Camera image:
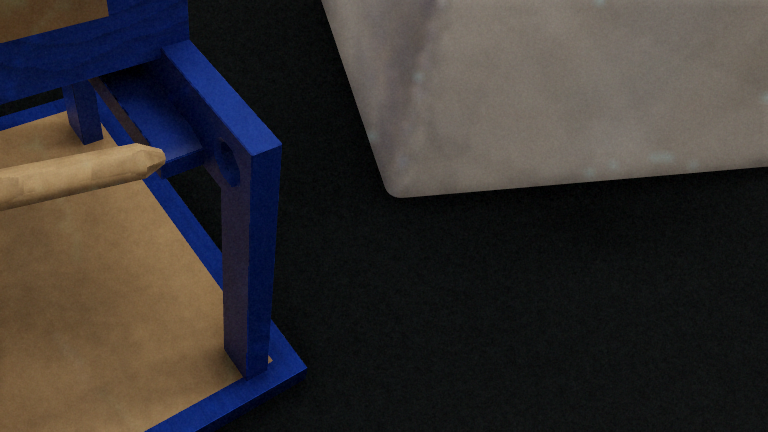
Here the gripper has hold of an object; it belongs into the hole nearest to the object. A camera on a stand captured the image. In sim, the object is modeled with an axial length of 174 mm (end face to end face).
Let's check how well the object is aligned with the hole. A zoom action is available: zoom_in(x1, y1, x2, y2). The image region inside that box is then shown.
zoom_in(30, 0, 290, 260)
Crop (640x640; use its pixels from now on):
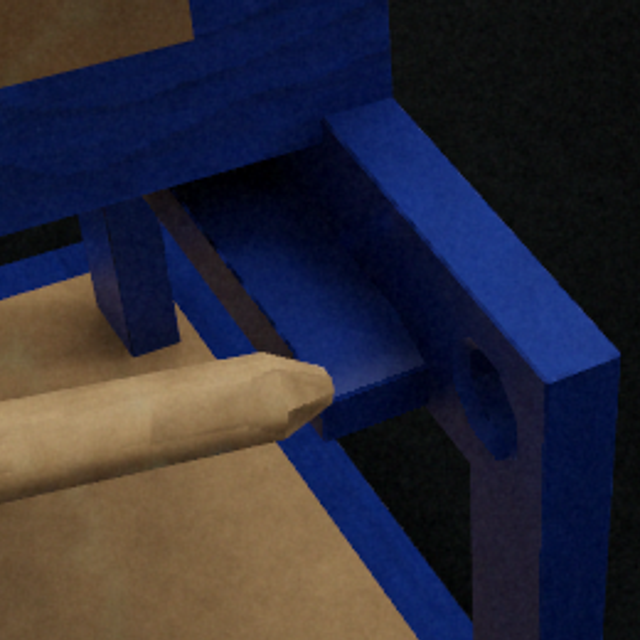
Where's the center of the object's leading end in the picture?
(326, 385)
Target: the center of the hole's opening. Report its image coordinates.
(484, 399)
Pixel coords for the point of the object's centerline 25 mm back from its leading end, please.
(51, 442)
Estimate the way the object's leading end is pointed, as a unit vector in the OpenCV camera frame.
[0.73, -0.24, 0.64]
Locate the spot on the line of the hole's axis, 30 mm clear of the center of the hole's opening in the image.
(174, 520)
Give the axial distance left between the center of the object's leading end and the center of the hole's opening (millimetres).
12 mm
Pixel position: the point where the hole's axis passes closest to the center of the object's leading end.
(366, 445)
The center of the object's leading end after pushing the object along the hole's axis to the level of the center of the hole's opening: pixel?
(444, 341)
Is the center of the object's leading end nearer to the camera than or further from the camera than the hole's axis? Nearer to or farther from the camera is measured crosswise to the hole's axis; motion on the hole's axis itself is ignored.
Further
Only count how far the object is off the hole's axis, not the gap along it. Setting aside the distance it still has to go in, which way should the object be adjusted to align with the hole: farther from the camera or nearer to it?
Nearer
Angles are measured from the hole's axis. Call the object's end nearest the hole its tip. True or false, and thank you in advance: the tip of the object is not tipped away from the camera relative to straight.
False
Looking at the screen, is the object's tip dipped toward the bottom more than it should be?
Yes
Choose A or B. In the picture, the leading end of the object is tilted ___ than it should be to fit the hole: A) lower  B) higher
A
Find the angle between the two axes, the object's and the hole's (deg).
12.6°
